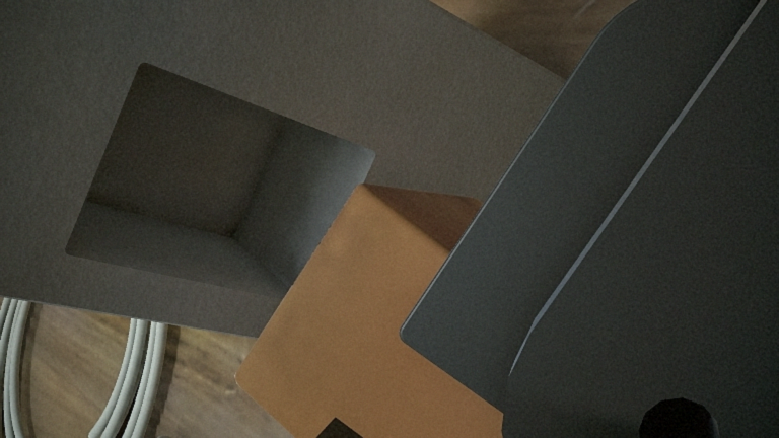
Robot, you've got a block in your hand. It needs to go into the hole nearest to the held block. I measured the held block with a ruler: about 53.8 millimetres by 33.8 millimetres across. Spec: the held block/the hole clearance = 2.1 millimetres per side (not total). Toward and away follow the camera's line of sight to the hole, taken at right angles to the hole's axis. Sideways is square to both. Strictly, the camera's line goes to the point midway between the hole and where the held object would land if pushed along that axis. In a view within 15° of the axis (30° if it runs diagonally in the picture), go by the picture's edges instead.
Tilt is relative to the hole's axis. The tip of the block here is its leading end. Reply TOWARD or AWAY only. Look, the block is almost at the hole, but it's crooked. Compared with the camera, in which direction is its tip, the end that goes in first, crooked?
TOWARD
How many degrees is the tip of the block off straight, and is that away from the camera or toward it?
29°, toward the camera
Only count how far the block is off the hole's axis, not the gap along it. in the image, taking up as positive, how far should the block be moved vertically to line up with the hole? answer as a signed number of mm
-4 mm
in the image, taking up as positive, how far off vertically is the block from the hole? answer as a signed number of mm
+4 mm
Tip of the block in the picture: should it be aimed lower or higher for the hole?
lower
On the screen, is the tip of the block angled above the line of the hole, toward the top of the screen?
Yes
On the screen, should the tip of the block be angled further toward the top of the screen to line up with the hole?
No
